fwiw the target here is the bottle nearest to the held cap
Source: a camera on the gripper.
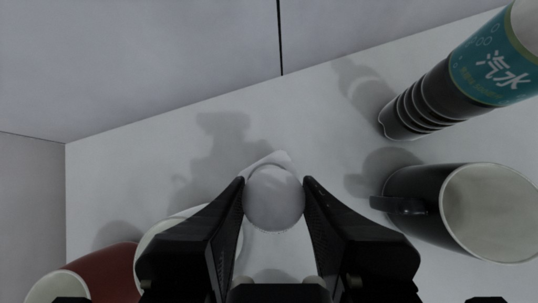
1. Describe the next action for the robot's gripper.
Tilt the held cap's rear end 5° left and 17° down in the image, pivoting on its leading end. Shift the held cap 3.9 mm left and 12.0 mm up in the image. Then push it straight on.
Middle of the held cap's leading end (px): [273, 202]
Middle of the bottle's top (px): [269, 185]
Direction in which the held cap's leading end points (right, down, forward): [0.01, 0.47, 0.88]

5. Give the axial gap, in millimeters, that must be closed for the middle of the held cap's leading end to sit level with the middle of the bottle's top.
Hard to tell when looking along the axis: probably 0 to 12 mm. A look from the side would settle it.
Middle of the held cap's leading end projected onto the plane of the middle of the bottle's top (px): [274, 200]
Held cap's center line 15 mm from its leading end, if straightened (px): [271, 204]
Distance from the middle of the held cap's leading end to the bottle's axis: 12.6 mm
